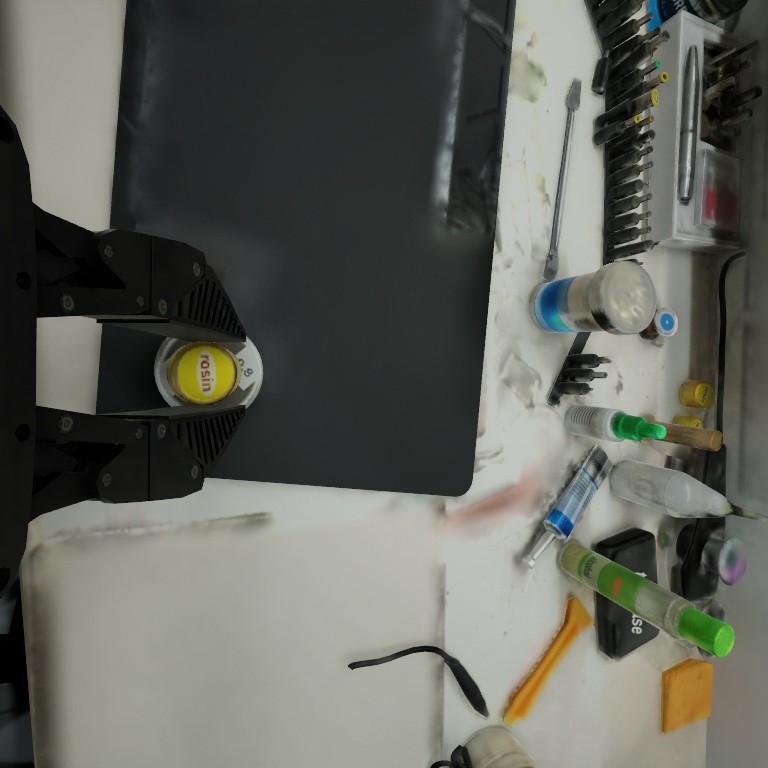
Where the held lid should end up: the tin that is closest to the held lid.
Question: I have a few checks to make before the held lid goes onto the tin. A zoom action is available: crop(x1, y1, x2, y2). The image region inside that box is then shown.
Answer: crop(150, 300, 290, 440)
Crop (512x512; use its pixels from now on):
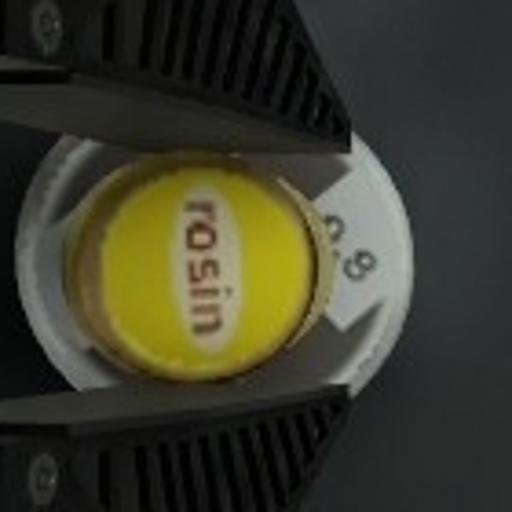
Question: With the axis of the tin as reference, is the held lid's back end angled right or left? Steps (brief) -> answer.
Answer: Leading end at (185, 268)
10 mm back along its center line: (210, 267)
If it were straight, that would be at (184, 269)
The difference has a component of 25.7 px right
At about 8.64 px/mm, that's 25.7 / 8.64 = 3.0 mm
Its back end leans asin(3.0 / 10) = 17° that way, so its leading end points left
Final answer: Right
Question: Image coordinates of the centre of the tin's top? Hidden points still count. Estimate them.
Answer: (232, 265)
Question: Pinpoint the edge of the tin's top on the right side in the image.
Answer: (327, 265)
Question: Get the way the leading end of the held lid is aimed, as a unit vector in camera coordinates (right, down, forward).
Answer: [-0.64, -0.01, 0.77]
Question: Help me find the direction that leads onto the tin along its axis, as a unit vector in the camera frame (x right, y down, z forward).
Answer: [-0.38, -0.04, 0.92]
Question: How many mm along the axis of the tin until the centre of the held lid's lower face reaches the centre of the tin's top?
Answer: Unclear when looking along the axis: about 14 to 40 mm. A look from the side would settle it.
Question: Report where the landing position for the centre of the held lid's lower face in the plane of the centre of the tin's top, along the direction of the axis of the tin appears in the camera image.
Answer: (186, 264)
